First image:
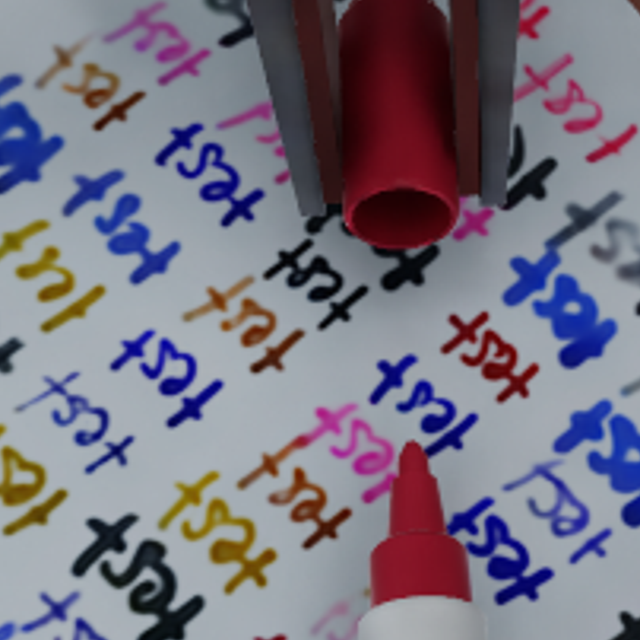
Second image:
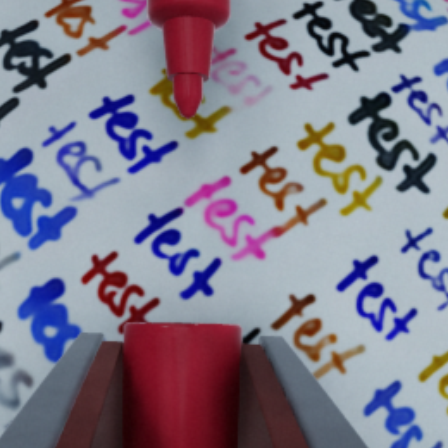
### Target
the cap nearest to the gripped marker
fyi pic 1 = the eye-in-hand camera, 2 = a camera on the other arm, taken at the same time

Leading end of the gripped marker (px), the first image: (411, 439)
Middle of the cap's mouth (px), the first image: (401, 218)
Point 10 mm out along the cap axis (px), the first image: (404, 283)
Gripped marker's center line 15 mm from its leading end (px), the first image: (417, 538)
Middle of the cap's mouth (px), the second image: (182, 323)
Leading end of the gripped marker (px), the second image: (187, 119)
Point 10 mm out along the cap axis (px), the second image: (184, 251)
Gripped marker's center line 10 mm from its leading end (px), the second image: (188, 59)
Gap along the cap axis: 31 mm
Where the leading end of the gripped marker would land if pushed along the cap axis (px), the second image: (183, 323)
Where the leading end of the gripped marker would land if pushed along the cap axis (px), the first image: (402, 235)
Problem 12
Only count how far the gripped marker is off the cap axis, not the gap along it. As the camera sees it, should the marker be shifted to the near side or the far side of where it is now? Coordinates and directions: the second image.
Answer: the near side
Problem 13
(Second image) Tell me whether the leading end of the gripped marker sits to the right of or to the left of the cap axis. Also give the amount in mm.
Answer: 0 mm
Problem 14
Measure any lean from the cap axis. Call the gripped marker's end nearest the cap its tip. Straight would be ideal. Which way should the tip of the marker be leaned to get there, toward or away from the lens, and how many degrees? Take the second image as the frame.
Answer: Toward the lens, 8°
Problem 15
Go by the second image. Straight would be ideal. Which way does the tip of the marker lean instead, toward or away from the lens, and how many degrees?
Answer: Away from the lens, 8°
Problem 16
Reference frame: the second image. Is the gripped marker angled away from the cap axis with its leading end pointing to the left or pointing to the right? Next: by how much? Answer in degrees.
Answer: 1 deg right
